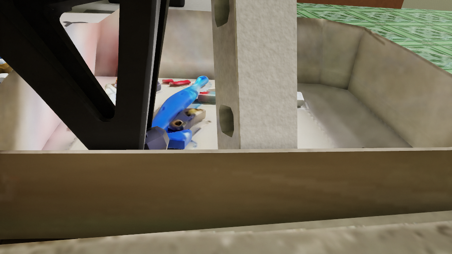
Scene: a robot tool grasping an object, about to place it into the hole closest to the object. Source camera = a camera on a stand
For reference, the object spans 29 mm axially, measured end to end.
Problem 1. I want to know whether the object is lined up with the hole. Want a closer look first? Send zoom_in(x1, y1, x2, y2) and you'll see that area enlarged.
zoom_in(120, 50, 280, 210)
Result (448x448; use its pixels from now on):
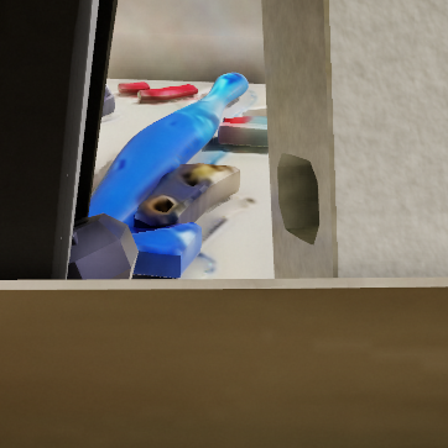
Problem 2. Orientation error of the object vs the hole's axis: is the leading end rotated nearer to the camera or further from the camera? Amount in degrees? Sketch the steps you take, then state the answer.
If it were straight, the object would be seen about 84° from end-on
It's seen about 100° from end-on
Its rear end leans 100 - 84 = 16° further from the camera, so its leading end points nearer to the camera
Answer: nearer, 16°
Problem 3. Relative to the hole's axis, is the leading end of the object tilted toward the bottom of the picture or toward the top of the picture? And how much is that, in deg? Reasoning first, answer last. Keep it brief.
Leading end at (129, 245)
10 mm back along its center line: (59, 271)
If it were straight, that would be at (52, 252)
The difference has a component of 19.7 px toward the bottom of the picture
At about 7.55 px/mm, that's 19.7 / 7.55 = 2.6 mm
Its rear end leans asin(2.6 / 10) = 15° that way, so its leading end points toward the top of the picture
Answer: up, 15°
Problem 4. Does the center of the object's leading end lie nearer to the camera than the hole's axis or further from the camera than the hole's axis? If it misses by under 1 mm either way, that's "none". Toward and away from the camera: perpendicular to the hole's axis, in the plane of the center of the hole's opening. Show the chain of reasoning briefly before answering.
Leading end at (129, 245), hole at (297, 197)
Gap along the axis ≈ 24.5 mm
Pushed straight in, it lands at (304, 228)
Its miss has a component of 4.4 px nearer to the camera
Scale that way ≈ 2.02 px/mm
Offset = 4.4 / 2.02 = 2.2 mm
Answer: nearer
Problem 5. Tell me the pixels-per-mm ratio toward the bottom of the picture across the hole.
7.0
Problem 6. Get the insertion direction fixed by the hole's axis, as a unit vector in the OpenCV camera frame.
[0.95, -0.09, 0.28]
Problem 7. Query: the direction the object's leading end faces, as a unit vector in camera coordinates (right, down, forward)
[0.94, -0.35, 0.01]
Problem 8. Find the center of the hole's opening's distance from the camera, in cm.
13.2 cm
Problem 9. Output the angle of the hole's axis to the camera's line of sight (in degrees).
73°
